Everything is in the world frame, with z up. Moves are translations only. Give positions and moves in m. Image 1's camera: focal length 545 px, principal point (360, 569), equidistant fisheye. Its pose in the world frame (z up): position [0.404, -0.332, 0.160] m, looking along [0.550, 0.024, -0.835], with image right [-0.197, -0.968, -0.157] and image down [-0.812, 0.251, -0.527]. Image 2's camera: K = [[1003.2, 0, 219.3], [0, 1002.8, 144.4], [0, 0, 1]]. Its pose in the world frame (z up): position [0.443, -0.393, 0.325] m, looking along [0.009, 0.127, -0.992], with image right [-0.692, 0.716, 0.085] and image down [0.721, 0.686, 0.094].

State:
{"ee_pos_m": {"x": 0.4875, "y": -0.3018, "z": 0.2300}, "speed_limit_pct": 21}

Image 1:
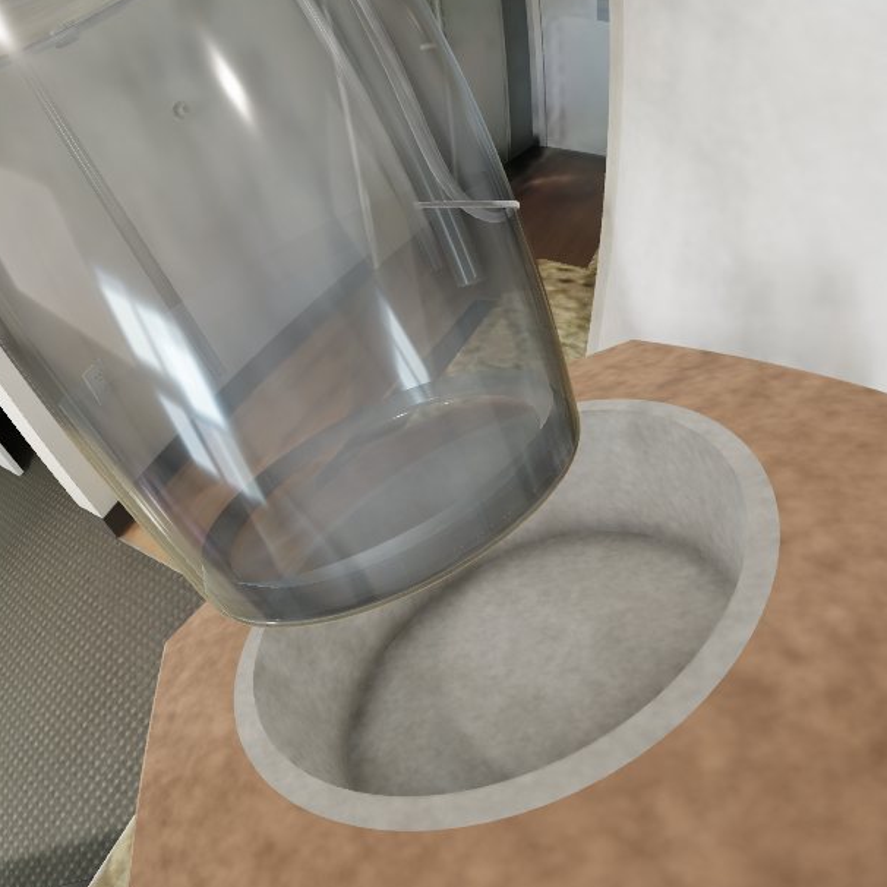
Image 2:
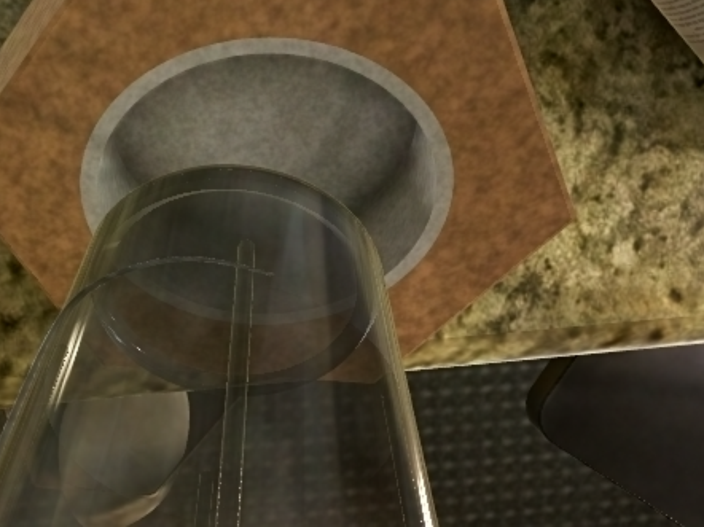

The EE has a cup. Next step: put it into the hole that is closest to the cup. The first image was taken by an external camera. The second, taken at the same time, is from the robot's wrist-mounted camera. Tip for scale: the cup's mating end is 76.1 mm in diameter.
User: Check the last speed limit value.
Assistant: 21%
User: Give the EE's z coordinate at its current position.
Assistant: 0.2300 m
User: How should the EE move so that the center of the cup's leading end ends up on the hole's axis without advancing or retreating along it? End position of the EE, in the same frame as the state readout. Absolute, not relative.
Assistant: {"x": 0.4707, "y": -0.3091, "z": 0.2414}
